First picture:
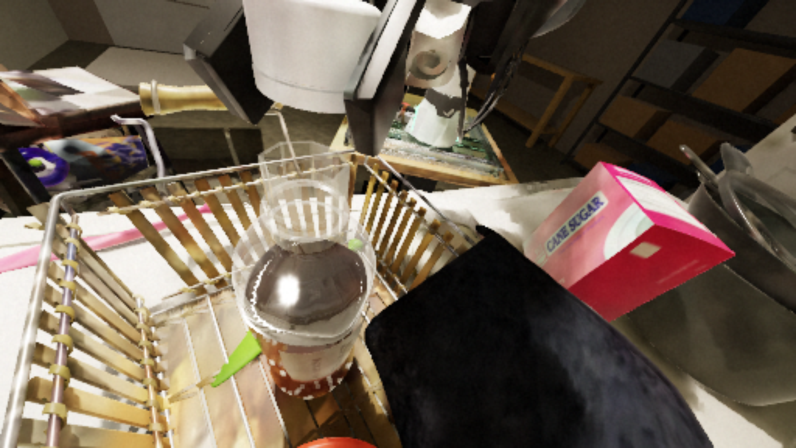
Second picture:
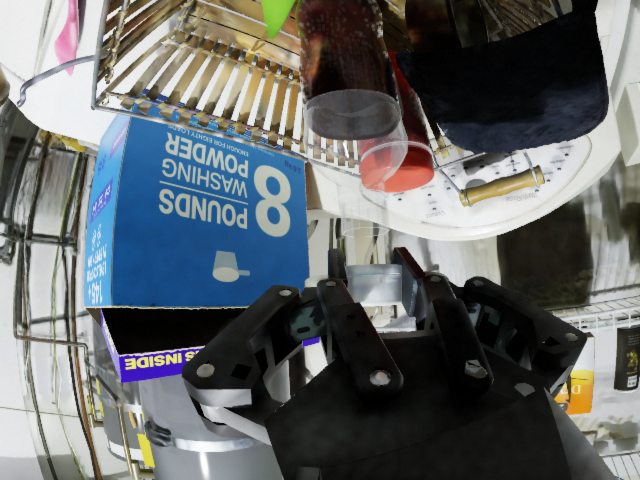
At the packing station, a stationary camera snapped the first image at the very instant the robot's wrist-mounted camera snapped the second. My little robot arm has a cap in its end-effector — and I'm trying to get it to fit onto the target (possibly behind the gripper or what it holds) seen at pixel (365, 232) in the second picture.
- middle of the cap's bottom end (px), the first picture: (318, 89)
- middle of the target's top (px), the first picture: (305, 160)
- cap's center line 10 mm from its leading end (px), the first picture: (317, 45)
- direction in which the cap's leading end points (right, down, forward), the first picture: [-0.18, 0.70, 0.69]
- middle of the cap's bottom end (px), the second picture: (371, 266)
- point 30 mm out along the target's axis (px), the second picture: (368, 288)
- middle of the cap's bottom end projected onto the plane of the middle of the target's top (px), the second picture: (369, 229)
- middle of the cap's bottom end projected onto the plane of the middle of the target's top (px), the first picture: (319, 152)
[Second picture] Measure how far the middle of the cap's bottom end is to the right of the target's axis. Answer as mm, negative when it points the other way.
2.2
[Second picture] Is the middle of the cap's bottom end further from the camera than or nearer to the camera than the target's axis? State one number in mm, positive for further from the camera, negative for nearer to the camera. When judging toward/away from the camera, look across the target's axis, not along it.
-6.5
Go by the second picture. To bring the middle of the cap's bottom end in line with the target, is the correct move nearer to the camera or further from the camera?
further
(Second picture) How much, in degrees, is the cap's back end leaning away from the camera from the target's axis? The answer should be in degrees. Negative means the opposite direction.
1
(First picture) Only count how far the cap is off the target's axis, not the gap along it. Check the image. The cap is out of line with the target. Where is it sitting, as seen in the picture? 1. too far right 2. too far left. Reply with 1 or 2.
1
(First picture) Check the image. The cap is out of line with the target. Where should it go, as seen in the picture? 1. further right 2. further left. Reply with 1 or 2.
2
